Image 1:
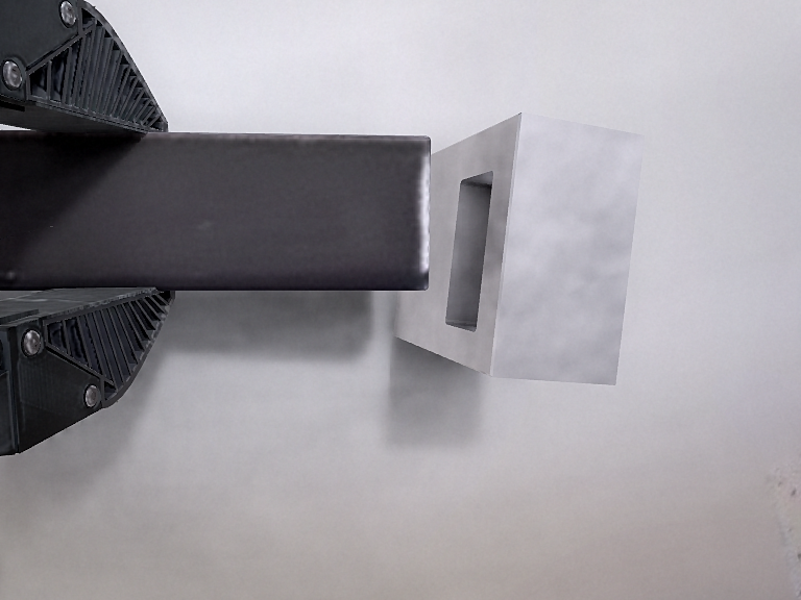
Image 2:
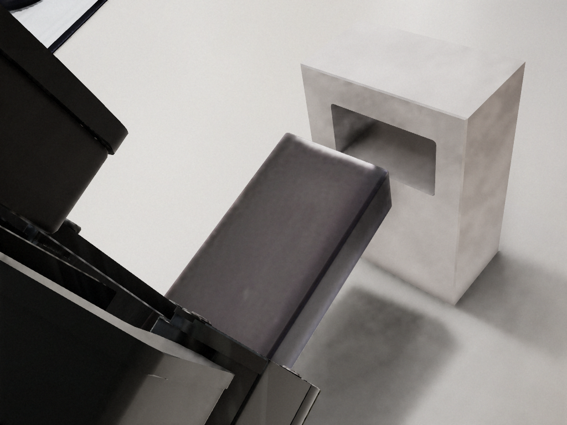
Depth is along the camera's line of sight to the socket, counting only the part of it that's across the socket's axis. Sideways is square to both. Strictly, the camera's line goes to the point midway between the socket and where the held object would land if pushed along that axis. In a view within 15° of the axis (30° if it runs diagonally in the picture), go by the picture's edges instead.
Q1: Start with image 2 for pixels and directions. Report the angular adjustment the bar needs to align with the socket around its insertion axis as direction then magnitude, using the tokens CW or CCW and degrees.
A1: CCW 6
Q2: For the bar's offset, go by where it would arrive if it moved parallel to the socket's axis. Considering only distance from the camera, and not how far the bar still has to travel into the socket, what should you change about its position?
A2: Move it closer to the camera
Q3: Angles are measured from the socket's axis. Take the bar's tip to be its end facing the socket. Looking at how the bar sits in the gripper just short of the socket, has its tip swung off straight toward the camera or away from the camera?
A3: Its tip has swung 6° toward the camera.
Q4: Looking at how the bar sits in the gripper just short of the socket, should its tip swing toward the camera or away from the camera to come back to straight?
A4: Its tip should swing 6° away from the camera.
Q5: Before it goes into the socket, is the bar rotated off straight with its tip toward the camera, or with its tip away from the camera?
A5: It's rotated with its tip toward the camera.
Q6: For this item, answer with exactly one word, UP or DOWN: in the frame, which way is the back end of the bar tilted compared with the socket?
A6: DOWN
